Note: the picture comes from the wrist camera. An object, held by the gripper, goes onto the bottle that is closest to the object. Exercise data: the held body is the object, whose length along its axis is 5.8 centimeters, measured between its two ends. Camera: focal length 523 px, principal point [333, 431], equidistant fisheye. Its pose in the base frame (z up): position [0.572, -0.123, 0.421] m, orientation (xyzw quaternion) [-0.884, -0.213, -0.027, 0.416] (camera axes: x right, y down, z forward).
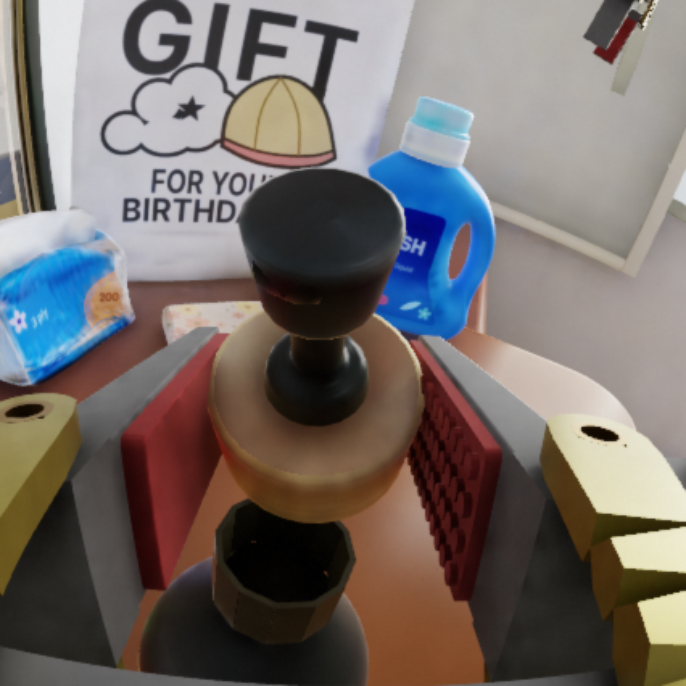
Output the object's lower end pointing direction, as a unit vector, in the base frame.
[0.02, 0.40, -0.91]
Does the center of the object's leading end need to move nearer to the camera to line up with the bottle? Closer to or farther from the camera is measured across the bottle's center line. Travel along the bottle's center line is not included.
Yes
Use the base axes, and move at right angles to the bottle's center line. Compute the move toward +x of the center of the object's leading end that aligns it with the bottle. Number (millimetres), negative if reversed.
3
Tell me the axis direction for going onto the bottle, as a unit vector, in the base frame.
[0.00, 0.00, -1.00]
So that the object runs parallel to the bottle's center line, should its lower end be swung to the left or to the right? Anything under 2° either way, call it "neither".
Left
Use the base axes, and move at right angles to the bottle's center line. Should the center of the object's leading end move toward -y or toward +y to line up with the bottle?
-y
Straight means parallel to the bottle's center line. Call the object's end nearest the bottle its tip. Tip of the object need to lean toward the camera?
Yes
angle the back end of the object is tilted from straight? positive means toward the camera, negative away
+23°
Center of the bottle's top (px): [285, 546]
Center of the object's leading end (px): [314, 436]
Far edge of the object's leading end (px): [331, 362]
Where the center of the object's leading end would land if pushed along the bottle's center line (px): [294, 508]
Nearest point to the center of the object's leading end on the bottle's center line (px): [305, 476]
